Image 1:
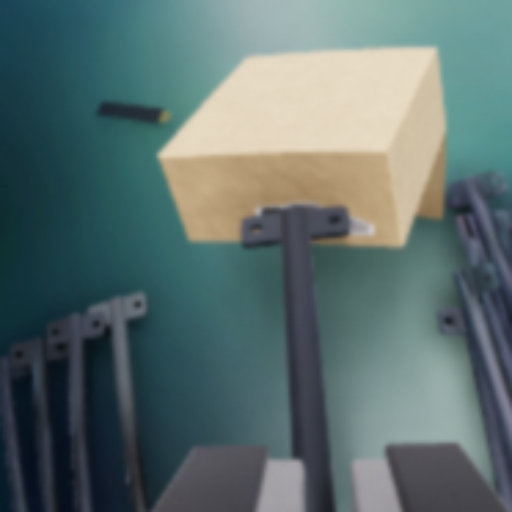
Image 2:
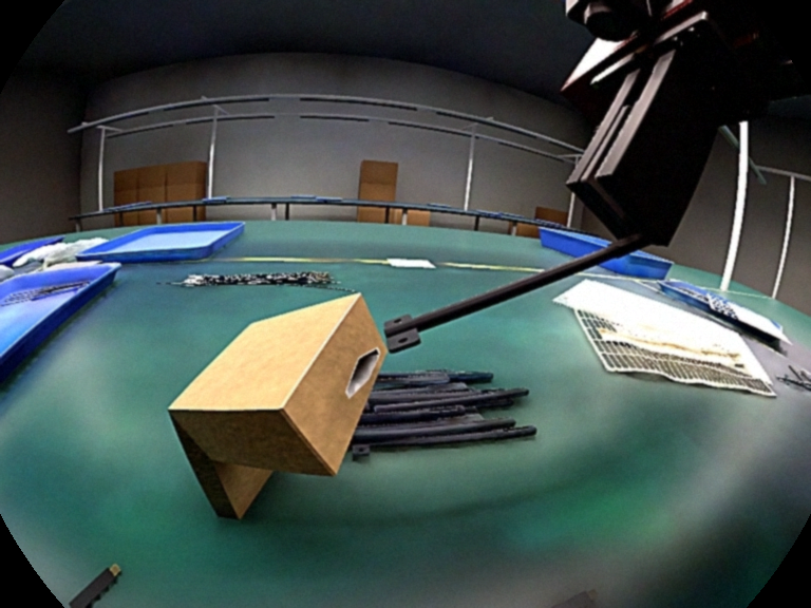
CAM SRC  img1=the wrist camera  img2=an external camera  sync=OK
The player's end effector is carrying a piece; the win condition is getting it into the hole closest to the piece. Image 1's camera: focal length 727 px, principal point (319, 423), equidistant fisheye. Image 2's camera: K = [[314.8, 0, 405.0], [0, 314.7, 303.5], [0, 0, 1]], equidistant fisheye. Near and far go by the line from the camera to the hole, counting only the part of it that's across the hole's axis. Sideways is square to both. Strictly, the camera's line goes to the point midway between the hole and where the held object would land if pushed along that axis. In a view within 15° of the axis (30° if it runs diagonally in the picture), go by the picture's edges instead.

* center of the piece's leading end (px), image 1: (293, 212)
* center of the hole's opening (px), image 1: (313, 218)
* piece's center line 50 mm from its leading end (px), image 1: (311, 453)
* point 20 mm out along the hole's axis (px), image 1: (276, 287)
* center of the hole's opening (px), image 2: (364, 368)
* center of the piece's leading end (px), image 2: (385, 336)
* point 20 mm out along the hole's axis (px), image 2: (437, 356)
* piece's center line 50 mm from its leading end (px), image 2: (565, 270)
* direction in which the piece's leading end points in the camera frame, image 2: [-0.94, 0.33, -0.02]
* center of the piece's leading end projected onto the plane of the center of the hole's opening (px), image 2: (352, 342)
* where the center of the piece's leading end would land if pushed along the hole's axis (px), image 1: (310, 183)

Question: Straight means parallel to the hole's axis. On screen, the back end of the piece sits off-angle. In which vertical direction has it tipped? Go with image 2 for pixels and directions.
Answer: Up

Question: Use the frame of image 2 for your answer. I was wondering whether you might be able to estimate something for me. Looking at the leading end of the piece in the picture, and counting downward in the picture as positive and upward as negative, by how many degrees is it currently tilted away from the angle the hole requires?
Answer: +9°

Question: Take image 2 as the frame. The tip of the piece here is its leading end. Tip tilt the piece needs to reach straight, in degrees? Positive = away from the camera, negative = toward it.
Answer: +19°

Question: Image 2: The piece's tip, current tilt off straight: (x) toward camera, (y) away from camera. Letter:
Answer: x

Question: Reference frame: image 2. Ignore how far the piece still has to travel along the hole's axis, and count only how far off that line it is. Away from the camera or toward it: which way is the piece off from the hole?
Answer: toward

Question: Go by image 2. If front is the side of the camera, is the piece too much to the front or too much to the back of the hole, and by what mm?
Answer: Too much to the front, 3.2 mm.

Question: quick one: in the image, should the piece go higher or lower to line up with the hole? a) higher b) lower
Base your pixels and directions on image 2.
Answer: b

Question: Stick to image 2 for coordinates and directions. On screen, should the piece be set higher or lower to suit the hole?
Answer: lower

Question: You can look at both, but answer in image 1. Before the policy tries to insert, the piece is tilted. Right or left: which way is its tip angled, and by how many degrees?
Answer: Left, 19 degrees
